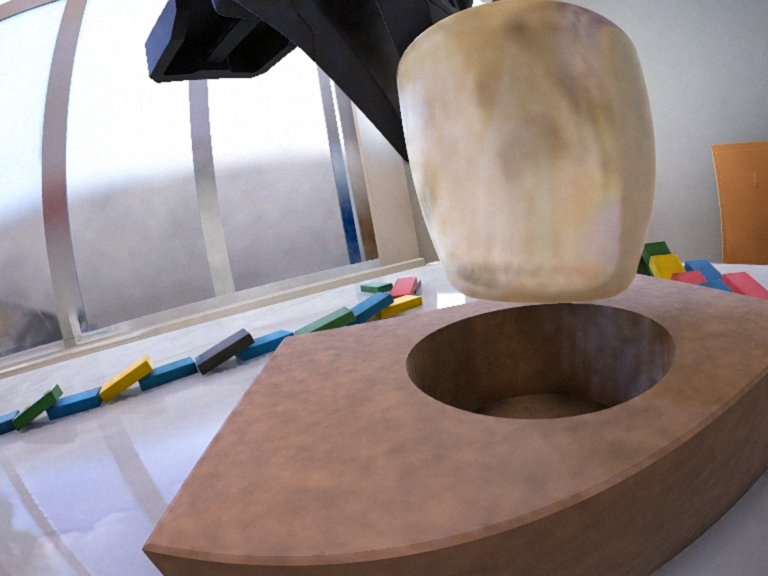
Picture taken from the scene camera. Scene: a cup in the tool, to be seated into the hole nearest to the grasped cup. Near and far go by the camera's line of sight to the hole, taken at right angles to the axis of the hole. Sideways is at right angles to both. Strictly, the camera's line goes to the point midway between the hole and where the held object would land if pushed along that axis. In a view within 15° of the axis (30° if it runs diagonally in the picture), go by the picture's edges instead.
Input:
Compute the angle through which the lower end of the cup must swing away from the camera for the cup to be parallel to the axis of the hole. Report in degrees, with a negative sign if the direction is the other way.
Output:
8

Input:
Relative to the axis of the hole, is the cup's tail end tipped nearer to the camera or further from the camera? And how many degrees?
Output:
Further, 8°

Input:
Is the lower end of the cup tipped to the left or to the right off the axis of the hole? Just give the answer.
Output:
Left

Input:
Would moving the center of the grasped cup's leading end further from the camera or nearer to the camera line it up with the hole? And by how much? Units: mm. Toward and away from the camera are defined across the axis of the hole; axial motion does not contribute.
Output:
Nearer, 3.2 mm

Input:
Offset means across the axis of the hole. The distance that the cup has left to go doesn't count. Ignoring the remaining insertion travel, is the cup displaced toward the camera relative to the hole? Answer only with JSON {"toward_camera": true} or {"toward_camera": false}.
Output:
{"toward_camera": false}

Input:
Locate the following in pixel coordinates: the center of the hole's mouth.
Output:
(540, 341)

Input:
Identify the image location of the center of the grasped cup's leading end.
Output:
(540, 294)

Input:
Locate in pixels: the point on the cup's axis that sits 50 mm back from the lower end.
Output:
(519, 78)

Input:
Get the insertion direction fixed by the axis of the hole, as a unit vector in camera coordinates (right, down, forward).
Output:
[0.17, 0.97, 0.16]

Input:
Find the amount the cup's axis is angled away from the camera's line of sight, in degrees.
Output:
84°

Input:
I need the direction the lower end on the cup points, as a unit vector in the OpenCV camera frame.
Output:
[0.04, 1.00, 0.08]

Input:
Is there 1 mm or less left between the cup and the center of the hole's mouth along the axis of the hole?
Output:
No

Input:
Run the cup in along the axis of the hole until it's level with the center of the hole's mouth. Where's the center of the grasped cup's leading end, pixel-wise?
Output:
(543, 335)
